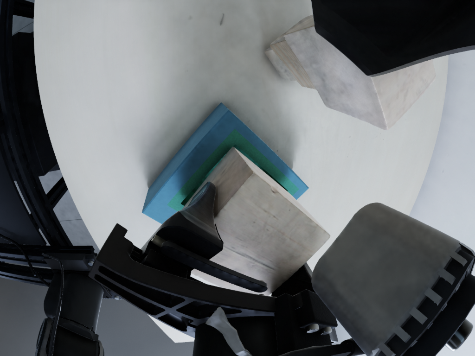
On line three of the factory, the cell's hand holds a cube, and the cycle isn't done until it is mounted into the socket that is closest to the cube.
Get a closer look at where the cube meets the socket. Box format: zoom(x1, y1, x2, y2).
zoom(100, 120, 310, 330)
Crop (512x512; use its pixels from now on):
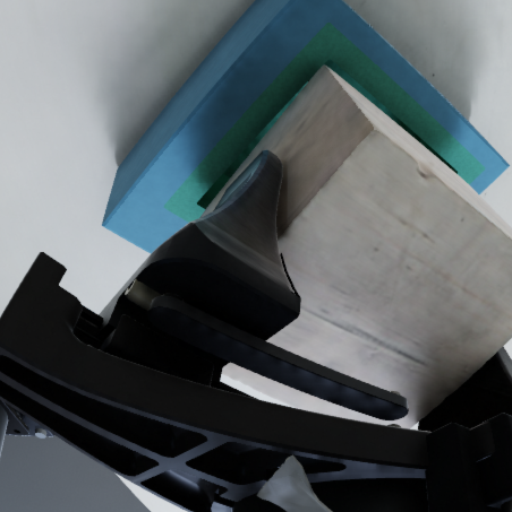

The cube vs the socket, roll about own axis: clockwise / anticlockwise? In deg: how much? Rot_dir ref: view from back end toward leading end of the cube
anticlockwise, 2.0°

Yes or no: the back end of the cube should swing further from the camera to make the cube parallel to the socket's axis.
yes

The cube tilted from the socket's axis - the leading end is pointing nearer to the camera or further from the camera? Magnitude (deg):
further, 10.4°

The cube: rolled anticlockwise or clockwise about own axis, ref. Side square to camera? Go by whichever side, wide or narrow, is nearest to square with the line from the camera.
anticlockwise

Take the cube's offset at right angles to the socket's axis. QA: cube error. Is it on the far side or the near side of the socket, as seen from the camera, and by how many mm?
Near side, 1 mm

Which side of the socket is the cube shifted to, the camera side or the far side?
The camera side, 1 mm.
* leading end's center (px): (336, 200)
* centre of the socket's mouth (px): (333, 188)
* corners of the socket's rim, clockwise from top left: (329, 58), (458, 172), (335, 284), (195, 203)
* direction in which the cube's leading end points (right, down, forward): [-0.16, -0.32, 0.93]
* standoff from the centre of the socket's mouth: 10 mm
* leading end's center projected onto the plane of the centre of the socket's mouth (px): (331, 186)
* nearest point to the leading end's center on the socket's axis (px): (338, 201)
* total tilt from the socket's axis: 10.4°
